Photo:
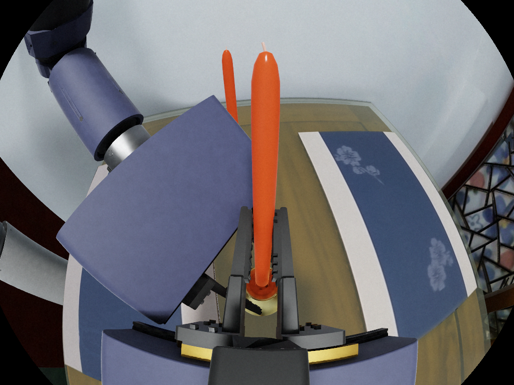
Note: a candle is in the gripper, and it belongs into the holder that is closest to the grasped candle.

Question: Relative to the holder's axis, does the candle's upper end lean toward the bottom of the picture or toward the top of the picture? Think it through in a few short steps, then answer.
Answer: Lower end at [262, 281]
50 mm back along its center line: [262, 252]
If it were straight, that would be at [262, 268]
The difference has a component of 17.2 px toward the top of the picture
At about 1.44 px/mm, that's 17.2 / 1.44 = 11.9 mm
Its upper end leans asin(11.9 / 50) = 14° that way, so its lower end points toward the bottom of the picture
Answer: Up

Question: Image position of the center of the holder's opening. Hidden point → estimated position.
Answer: [262, 283]

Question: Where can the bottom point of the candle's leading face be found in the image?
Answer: [262, 287]

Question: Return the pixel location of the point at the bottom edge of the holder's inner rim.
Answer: [262, 298]

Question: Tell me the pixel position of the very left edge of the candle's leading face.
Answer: [255, 281]

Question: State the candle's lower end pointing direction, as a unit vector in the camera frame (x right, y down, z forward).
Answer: [0.01, 0.76, 0.65]

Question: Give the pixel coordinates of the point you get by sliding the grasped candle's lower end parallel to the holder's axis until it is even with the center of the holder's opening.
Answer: [261, 283]
